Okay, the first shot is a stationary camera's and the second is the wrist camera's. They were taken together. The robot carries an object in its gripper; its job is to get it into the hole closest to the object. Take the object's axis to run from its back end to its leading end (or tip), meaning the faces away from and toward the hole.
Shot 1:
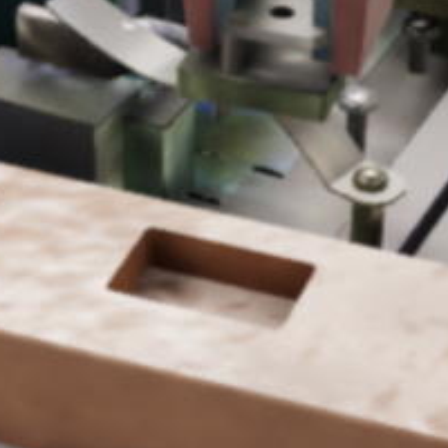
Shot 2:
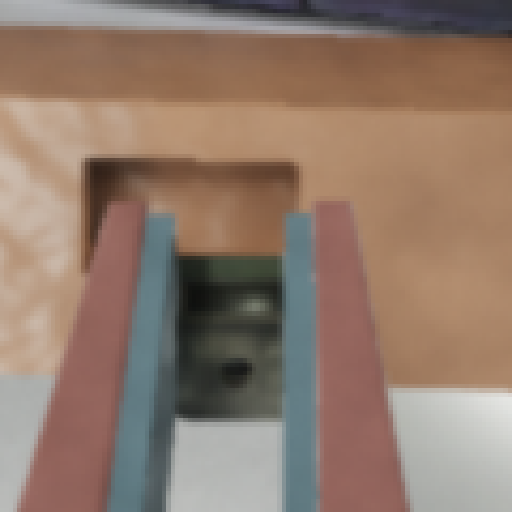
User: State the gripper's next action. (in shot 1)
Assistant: Turn the object 3° clockwise, as seen from its back end. Move the object 6.7 mm to the left and 5.8 mm nearer to the camera. Then guide it straight in.

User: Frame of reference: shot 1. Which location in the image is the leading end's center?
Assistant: (261,89)

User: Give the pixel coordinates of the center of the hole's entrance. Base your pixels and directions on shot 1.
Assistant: (212,277)

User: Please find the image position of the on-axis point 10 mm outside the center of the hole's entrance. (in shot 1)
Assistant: (213,225)

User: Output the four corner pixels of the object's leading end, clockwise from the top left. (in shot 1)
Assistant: (201,56), (346,81), (324,123), (175,96)

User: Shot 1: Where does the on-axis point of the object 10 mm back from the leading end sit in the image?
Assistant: (263,30)

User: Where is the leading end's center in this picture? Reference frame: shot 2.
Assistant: (216,304)

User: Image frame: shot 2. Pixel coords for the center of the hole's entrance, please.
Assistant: (189,222)

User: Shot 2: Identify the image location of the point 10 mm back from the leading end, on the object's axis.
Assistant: (212,355)

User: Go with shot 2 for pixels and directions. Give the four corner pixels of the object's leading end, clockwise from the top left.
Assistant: (114,256), (315,255), (317,352), (119,353)

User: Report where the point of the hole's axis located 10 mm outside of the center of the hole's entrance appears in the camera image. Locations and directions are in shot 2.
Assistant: (186,262)

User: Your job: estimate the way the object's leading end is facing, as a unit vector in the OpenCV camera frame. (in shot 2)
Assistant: [0.03, -0.28, 0.96]

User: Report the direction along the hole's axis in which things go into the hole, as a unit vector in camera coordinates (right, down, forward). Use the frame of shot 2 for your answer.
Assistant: [0.02, -0.29, 0.96]

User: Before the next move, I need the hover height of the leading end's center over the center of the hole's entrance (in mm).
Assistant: 31.4

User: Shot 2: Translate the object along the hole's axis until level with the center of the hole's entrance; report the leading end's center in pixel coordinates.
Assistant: (224,173)

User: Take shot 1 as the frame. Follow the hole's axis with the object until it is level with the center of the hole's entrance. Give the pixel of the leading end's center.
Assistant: (254,257)
